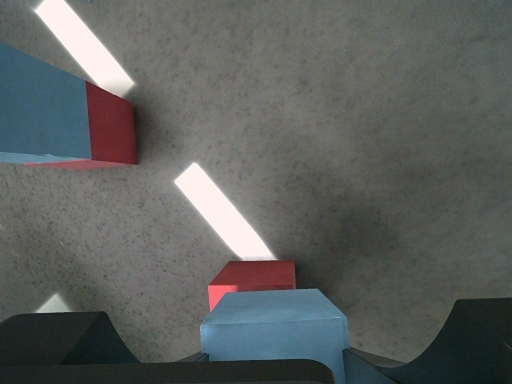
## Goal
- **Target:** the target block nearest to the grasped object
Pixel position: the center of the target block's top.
[251, 327]
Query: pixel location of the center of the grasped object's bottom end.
[273, 339]
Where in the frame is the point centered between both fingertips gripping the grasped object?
[272, 347]
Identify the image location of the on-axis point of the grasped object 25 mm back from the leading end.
[274, 357]
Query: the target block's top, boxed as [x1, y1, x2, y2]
[207, 284, 297, 371]
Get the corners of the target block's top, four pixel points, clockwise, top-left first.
[207, 285], [292, 284], [297, 371], [213, 368]
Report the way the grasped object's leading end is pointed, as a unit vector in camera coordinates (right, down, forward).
[0.03, 0.16, 0.99]
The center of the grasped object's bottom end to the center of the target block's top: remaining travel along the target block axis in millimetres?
13 mm
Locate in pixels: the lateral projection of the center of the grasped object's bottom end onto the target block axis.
[248, 338]
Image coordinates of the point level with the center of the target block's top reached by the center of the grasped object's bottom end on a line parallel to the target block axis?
[274, 328]
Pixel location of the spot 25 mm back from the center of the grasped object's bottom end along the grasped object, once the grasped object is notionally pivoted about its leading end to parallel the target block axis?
[269, 366]
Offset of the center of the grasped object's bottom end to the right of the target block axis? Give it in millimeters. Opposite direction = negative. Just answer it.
15
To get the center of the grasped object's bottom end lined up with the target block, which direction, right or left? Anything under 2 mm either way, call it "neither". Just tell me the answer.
left
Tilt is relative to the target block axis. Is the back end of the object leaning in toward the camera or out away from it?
toward
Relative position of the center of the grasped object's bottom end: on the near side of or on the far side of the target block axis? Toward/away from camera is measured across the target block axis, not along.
near side
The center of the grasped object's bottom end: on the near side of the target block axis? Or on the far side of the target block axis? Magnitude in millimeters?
near side, 4 mm
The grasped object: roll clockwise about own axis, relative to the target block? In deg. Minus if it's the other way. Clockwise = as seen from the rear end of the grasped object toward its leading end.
0
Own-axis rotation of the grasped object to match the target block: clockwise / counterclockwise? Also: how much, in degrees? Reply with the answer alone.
0°
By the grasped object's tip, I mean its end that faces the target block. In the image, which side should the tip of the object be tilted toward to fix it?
Right
